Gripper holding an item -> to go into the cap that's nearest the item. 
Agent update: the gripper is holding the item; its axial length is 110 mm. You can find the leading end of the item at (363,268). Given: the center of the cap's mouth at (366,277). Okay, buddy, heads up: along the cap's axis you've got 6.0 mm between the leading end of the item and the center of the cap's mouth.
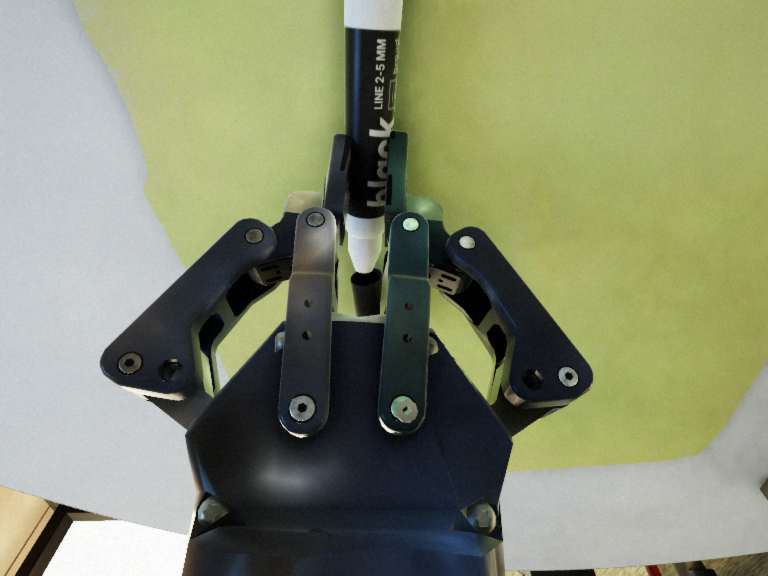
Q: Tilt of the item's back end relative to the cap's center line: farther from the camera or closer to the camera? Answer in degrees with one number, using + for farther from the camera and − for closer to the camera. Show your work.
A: If it were straight, the item would be seen about 60° from end-on
It's seen about 58° from end-on
Its back end leans 60 - 58 = 2° closer to the camera, so its leading end points farther from the camera
Answer: -2
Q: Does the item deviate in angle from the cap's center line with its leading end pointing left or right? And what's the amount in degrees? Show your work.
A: Leading end at (363,268)
50 mm back along its center line: (368,157)
If it were straight, that would be at (338,158)
The difference has a component of 28.8 px right
At about 2.62 px/mm, that's 28.8 / 2.62 = 11.0 mm
Its back end leans asin(11.0 / 50) = 13° that way, so its leading end points left
Answer: left, 13 degrees
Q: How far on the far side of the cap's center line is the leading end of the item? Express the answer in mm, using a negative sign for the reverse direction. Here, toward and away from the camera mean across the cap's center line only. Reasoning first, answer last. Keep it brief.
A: Leading end at (363,268), cap at (366,277)
Gap along the axis ≈ 6.0 mm
Pushed straight in, it lands at (366,279)
Its miss has a component of 2.5 px closer to the camera
Scale that way ≈ 1.15 px/mm
Offset = 2.5 / 1.15 = 2.2 mm
Answer: -2.2
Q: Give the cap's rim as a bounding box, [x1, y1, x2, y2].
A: [350, 268, 381, 286]
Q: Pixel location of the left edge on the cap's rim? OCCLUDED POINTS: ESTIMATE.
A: (350,280)
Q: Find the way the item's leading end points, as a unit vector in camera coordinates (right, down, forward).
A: [-0.06, 0.82, 0.57]
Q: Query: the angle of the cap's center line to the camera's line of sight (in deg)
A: 58 degrees
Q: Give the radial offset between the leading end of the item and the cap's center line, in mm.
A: 2.1 mm
